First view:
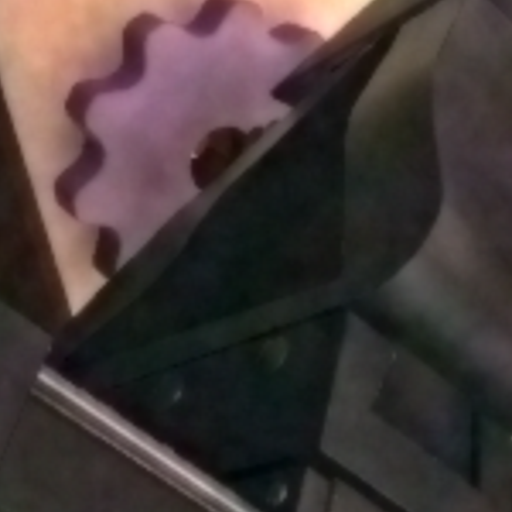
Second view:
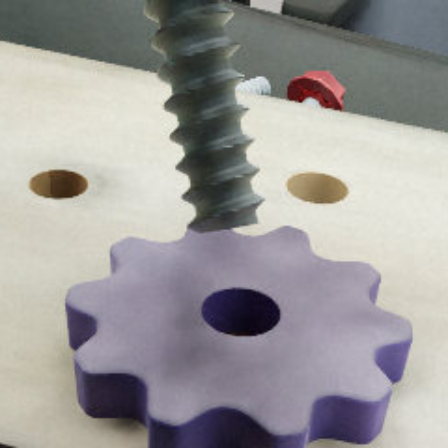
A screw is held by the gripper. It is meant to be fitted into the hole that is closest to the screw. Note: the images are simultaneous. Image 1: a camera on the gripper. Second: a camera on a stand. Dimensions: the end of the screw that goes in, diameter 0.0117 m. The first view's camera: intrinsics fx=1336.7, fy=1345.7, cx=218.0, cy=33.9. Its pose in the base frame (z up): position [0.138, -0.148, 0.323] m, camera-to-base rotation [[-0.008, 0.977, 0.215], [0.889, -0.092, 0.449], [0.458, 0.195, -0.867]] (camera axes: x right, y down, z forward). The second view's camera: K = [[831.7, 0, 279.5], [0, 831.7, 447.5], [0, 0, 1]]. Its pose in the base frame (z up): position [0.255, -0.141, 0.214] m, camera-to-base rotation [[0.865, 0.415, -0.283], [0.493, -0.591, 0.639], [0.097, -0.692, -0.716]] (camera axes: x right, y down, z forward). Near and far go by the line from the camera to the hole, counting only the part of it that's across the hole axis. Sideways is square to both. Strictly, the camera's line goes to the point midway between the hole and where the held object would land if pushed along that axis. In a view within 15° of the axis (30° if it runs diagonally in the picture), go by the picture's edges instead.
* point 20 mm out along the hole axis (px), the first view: (285, 199)
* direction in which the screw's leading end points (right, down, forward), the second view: [0.17, 0.94, 0.29]
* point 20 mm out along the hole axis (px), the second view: (250, 190)
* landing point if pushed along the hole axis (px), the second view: (221, 300)
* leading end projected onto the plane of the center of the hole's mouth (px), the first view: (226, 139)
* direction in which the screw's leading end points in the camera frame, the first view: [-0.65, 0.31, 0.70]
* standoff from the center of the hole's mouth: 12.3 mm
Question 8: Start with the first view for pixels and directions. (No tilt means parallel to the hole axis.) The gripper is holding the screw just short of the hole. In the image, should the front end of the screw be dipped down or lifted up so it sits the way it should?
up
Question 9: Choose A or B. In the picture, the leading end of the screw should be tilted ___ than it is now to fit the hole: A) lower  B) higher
B
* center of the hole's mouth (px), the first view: (223, 162)
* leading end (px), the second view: (225, 229)
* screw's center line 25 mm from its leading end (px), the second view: (190, 40)
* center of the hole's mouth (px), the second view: (241, 310)
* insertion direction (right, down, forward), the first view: [-0.46, -0.19, 0.87]
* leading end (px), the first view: (263, 160)
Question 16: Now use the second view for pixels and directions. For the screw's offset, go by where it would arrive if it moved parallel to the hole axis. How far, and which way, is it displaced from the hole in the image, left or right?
3.1 mm left
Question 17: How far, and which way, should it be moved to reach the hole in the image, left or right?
3.1 mm right
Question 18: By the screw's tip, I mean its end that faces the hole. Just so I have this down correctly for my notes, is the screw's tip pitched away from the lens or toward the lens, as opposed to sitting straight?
Toward
